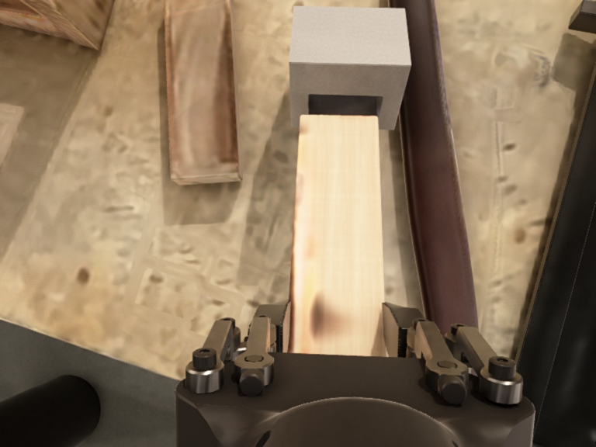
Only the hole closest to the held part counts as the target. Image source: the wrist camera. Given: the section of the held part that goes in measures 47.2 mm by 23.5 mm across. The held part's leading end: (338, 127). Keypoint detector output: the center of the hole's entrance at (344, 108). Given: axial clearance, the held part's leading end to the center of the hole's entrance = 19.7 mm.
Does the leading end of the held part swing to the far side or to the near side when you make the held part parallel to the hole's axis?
far side
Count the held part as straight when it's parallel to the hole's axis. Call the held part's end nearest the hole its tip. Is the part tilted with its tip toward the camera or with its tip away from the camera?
It's tilted 3° with its tip toward the camera.
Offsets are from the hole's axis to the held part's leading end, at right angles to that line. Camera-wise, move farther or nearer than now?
Farther
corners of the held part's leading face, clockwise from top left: (300, 113), (378, 115), (373, 139), (301, 137)
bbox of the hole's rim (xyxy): [307, 94, 383, 122]
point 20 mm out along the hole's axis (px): (344, 132)
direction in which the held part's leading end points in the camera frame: [0.05, -0.89, 0.45]
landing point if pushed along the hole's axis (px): (338, 104)
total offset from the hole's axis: 5.9 mm
